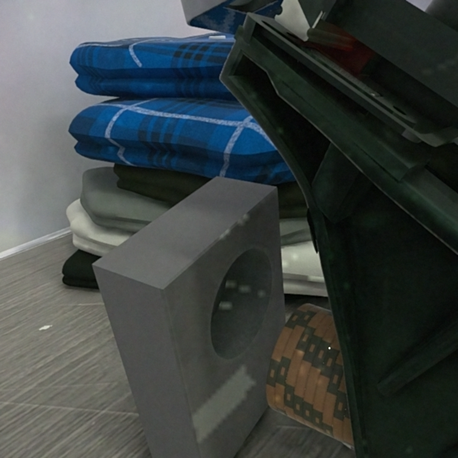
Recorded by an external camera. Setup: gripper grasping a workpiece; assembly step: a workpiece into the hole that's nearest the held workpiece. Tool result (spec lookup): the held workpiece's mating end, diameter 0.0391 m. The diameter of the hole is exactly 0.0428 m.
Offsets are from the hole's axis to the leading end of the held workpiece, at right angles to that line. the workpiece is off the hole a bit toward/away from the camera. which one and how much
away, 6.8 mm
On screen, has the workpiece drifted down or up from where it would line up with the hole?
Down
